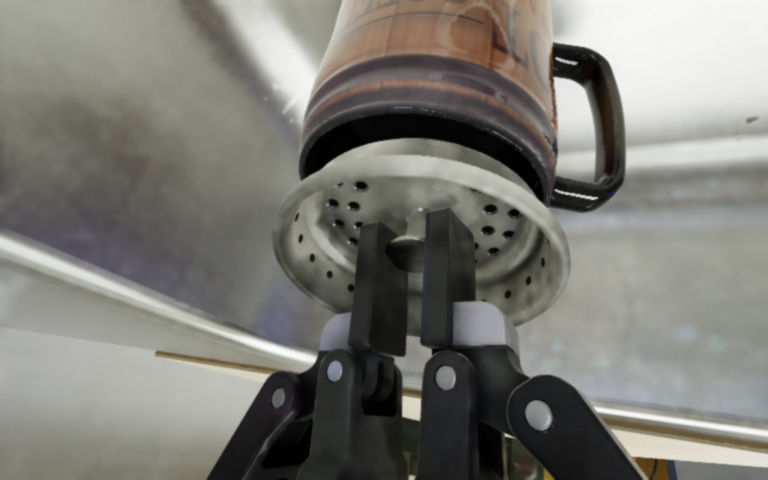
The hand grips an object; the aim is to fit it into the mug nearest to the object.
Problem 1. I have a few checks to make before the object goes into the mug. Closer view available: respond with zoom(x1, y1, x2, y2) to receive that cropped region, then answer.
zoom(220, 0, 670, 450)
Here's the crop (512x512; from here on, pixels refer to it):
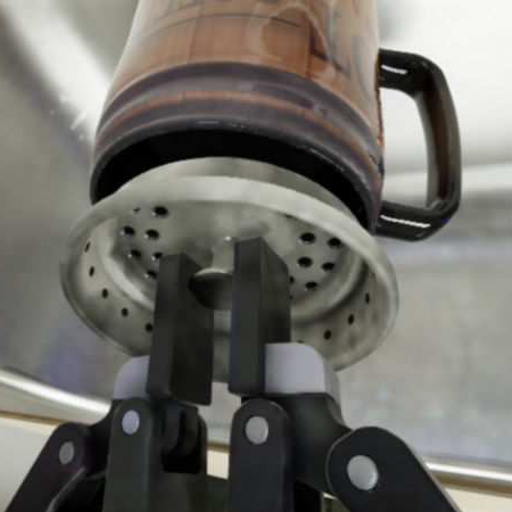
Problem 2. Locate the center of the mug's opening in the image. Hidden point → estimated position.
[225, 230]
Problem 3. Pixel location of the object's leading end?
[228, 246]
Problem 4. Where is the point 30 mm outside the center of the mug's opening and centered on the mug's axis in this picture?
[212, 320]
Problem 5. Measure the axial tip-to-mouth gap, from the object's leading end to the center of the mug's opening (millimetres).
9.3
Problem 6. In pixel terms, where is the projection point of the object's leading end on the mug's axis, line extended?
[221, 256]
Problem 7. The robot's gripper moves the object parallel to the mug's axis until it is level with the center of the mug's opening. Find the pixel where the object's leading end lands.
[232, 219]
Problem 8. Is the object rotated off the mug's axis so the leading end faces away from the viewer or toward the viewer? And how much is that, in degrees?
11° away
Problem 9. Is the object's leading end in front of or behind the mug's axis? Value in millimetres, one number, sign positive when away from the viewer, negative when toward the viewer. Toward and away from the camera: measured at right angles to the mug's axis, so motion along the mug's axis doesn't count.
-6.1
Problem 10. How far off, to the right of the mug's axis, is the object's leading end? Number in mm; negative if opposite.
1.4
